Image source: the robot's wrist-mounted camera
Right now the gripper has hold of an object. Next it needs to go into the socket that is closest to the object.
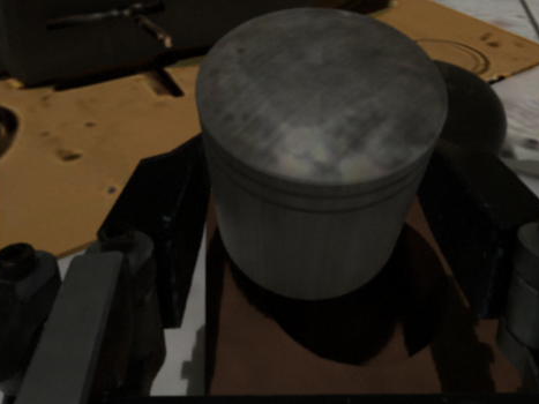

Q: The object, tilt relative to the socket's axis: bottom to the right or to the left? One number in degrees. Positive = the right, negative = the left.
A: -1

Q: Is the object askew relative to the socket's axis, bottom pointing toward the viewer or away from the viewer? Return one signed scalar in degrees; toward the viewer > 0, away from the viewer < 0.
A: -14

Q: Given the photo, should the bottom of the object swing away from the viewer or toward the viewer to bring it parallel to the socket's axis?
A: Toward

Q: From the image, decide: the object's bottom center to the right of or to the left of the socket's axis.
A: Left

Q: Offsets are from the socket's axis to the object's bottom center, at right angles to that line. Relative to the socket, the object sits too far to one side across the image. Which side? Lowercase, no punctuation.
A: left

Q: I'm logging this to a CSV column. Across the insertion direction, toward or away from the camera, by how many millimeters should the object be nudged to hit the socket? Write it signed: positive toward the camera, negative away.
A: 9.6

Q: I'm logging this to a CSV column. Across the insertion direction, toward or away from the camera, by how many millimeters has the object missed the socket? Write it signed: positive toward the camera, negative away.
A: -9.6
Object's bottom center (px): (308, 208)
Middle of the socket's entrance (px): (351, 269)
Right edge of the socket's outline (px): (449, 286)
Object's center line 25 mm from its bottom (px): (312, 158)
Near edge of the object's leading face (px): (292, 297)
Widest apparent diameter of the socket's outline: 196 px
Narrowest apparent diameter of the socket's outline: 159 px
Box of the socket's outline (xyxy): [257, 201, 448, 365]
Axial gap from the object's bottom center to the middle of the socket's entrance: 12.3 mm
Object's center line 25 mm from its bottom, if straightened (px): (313, 142)
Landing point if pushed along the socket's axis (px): (305, 236)
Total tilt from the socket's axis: 14°
